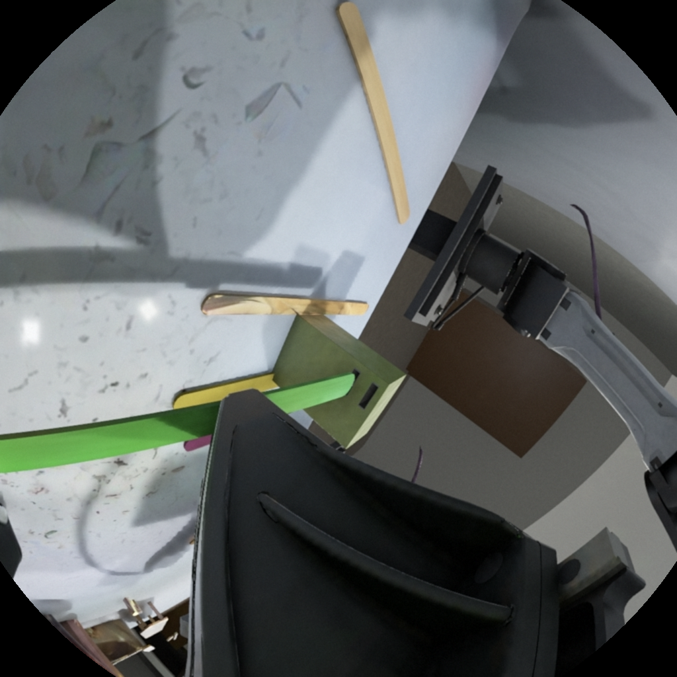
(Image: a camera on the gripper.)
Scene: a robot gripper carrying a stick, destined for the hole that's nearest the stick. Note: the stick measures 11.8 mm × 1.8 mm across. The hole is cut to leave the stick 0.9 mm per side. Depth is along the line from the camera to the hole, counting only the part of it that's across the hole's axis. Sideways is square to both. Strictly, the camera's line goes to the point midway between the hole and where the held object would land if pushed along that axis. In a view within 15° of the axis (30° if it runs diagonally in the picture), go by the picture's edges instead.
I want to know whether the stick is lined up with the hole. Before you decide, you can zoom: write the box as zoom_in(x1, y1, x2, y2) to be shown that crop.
zoom_in(280, 340, 410, 470)
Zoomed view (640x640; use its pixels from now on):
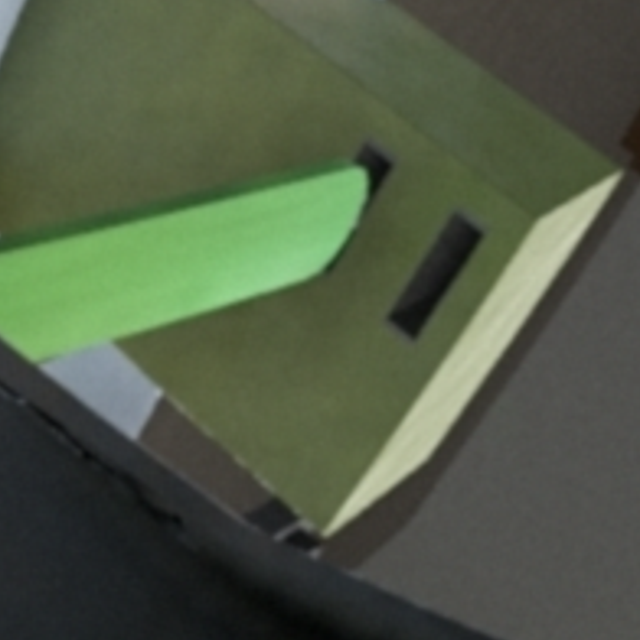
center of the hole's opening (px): [347, 208]
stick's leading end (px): [349, 211]
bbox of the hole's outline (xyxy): [302, 141, 394, 272]
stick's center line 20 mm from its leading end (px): [216, 248]
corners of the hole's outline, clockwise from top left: [365, 141], [394, 164], [329, 272], [302, 250]
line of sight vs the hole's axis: 32°
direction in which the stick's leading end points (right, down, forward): [0.57, -0.02, 0.82]
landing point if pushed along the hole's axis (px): [372, 201]
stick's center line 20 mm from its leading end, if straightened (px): [228, 261]
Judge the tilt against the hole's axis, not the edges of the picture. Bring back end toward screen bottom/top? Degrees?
Toward screen bottom, 4°
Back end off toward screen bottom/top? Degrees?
Toward screen top, 4°
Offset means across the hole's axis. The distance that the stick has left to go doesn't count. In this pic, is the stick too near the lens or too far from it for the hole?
Too near
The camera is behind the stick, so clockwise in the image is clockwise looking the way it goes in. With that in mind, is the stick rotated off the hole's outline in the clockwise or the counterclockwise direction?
It's rotated off in the counterclockwise direction.
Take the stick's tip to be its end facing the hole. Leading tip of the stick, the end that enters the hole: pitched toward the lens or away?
Toward the lens
